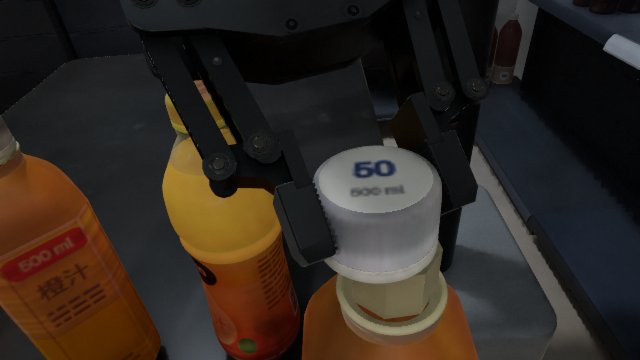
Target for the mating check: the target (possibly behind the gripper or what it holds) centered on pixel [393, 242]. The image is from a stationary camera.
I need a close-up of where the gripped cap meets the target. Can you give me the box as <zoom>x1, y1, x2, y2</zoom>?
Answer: <zoom>270, 110, 500, 340</zoom>
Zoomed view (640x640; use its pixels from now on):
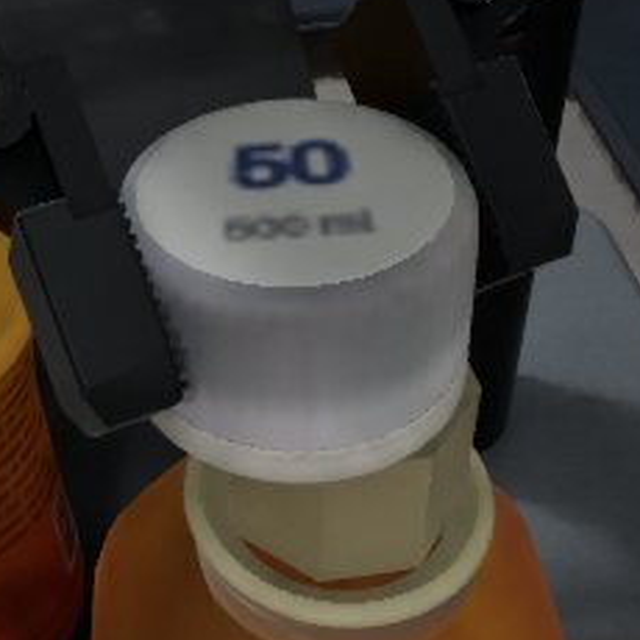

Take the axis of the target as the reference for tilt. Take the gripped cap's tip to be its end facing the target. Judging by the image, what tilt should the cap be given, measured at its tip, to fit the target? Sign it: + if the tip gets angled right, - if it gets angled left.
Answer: -2°

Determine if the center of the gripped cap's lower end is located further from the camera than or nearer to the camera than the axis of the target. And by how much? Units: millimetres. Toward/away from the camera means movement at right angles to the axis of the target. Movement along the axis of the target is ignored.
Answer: 1 mm nearer

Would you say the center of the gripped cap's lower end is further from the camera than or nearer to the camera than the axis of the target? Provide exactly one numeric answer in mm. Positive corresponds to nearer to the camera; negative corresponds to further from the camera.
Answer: 1

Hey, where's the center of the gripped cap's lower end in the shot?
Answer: (295, 355)

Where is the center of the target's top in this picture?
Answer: (342, 368)

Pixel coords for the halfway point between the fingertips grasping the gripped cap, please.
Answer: (331, 350)

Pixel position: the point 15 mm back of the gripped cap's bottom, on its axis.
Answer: (292, 235)

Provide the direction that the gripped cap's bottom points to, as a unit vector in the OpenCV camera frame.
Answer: [0.10, 0.81, 0.58]

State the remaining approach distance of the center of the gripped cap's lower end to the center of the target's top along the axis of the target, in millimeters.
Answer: 3 mm

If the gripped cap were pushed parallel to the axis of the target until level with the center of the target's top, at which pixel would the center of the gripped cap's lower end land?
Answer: (295, 375)
